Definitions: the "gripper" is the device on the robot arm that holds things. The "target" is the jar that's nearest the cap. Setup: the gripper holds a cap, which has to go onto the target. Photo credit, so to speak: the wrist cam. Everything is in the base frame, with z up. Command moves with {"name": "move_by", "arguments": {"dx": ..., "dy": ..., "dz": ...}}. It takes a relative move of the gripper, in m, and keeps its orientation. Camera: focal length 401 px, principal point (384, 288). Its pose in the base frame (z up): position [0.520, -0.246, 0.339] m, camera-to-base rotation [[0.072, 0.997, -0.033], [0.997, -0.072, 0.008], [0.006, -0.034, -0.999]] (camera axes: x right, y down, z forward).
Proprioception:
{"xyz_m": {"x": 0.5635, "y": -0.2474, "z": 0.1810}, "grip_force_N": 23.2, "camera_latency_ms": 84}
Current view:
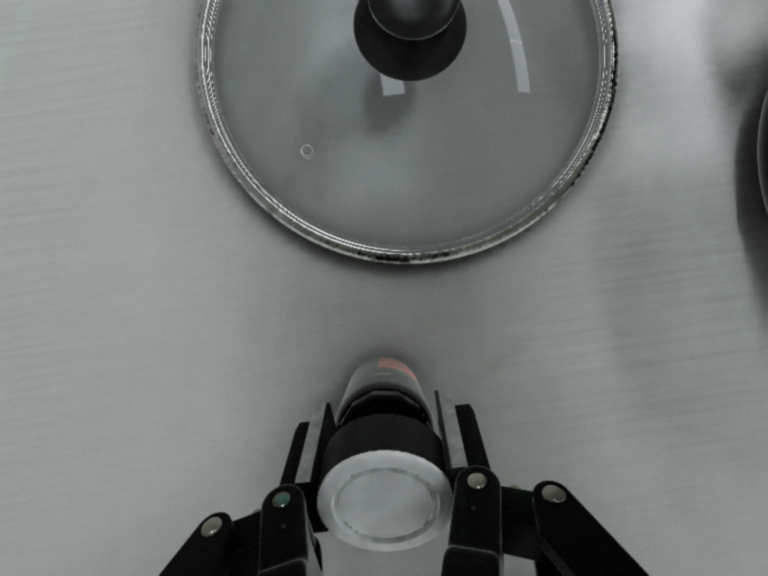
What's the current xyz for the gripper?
{"x": 0.5635, "y": -0.2474, "z": 0.1810}
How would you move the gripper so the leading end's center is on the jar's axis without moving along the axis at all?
{"name": "move_by", "arguments": {"dx": -0.0017, "dy": -0.0001, "dz": 0.0000}}
